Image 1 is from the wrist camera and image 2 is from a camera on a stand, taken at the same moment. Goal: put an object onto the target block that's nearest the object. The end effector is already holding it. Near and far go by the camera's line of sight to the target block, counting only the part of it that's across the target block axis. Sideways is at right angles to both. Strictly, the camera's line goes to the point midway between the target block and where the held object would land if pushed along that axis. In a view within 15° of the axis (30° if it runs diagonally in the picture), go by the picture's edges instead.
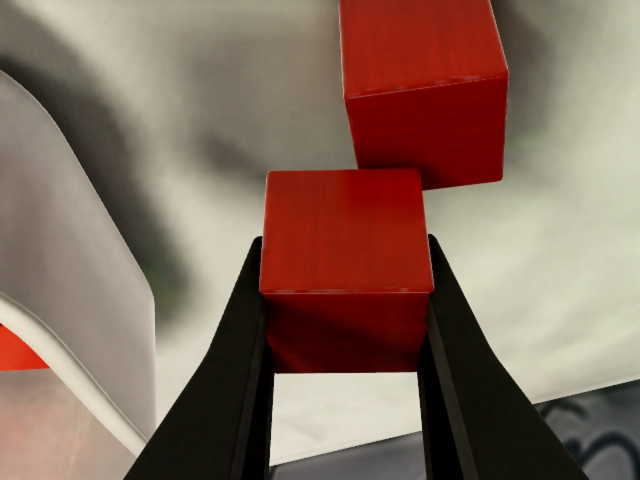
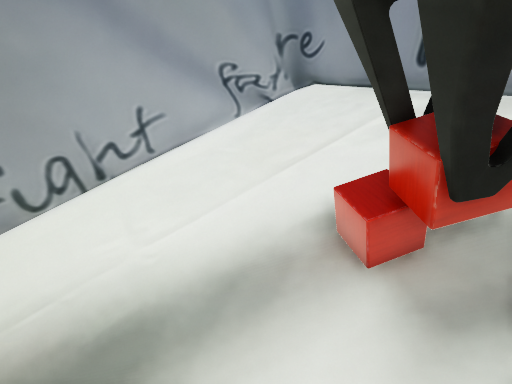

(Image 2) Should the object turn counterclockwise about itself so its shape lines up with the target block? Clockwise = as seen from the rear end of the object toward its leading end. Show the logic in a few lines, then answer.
Across its leading end, its midline runs from (407, 206) to (483, 185)
Matched to the target block, that would run from (410, 209) to (478, 182)
So it's rolled about 9° clockwise
Final answer: yes

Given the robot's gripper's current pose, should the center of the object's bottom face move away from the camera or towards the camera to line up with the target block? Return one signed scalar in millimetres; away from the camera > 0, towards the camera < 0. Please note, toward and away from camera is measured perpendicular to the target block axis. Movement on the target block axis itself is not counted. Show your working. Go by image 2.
Image 2: leading end at (444, 196), target block at (378, 191)
Image 1: leading end at (342, 216), target block at (429, 143)
Let g be the gap along the axis, d the offset away from image 2's camera, and s the offset to the right in image 2
s ≈ 25.8 mm
In image 2 it looks -1.4 mm out along the axis: 0.81 g + 0.58 d - 0.06 s = -1.4
In image 1 it looks -21.3 mm across the axis (right is positive): 0.71 d - 0.7 s = -21.3
Solving: g = 3.5 mm, d = -4.6 mm
Final answer: 4.6

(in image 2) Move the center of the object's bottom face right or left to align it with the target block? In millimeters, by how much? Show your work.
Leading end at (444, 196), target block at (378, 191)
Gap along the axis ≈ 3.3 mm
Pushed straight on, it lands at (443, 202)
Its miss has a component of 65.7 px right
Scale that way ≈ 2.55 px/mm
Offset = 65.7 / 2.55 = 25.8 mm
Final answer: 25.8 mm left

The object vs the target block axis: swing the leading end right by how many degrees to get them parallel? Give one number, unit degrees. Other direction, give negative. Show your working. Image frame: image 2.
Leading end at (444, 196)
10 mm back along its center line: (447, 176)
If it were straight, that would be at (448, 175)
The difference has a component of 0.9 px left
At about 3.06 px/mm, that's 0.9 / 3.06 = 0.3 mm
Its rear end leans asin(0.3 / 10) = 2° that way, so its leading end points right
Final answer: -2

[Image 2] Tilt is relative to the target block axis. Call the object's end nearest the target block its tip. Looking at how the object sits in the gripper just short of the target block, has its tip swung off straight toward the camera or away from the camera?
Its tip has swung 2° away from the camera.

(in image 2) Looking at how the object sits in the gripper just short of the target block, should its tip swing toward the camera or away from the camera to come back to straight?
Its tip should swing 2° toward the camera.
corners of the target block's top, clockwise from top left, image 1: (342, 96), (511, 71), (504, 183), (363, 201)
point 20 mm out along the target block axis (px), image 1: (441, 220)
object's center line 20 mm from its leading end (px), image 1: (344, 290)
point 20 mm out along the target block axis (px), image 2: (379, 154)
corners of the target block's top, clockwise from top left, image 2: (332, 186), (387, 167), (433, 197), (367, 221)
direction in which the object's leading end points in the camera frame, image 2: [0.26, 0.79, 0.55]
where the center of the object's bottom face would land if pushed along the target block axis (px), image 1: (342, 205)
